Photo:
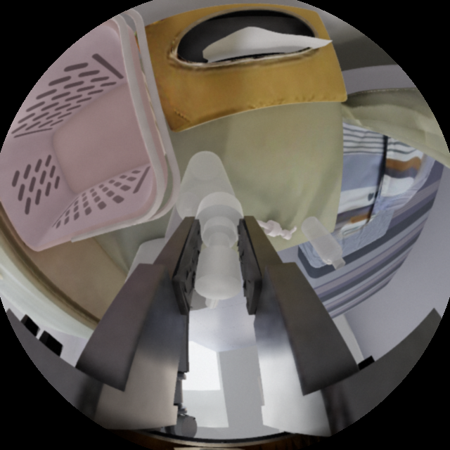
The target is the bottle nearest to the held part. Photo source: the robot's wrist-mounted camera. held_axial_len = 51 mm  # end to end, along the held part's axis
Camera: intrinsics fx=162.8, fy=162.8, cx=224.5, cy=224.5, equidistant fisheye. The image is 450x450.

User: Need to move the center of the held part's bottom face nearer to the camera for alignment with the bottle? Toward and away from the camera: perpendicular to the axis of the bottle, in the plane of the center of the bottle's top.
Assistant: no
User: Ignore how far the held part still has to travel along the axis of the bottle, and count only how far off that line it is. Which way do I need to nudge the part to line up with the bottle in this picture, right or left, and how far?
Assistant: Left, 8.7 mm
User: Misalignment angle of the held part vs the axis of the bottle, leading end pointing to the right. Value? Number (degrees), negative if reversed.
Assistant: 7
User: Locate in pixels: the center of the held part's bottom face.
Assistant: [220, 211]
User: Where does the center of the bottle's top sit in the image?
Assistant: [206, 213]
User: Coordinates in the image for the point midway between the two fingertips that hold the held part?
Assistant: [219, 233]
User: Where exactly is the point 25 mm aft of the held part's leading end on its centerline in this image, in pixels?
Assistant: [218, 241]
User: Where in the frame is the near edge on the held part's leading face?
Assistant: [218, 191]
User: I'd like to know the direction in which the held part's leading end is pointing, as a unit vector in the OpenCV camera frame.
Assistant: [0.00, -0.59, 0.81]
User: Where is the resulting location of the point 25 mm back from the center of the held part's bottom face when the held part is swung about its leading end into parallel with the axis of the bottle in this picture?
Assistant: [225, 240]
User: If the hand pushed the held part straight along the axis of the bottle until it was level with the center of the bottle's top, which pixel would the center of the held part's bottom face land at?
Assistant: [218, 199]
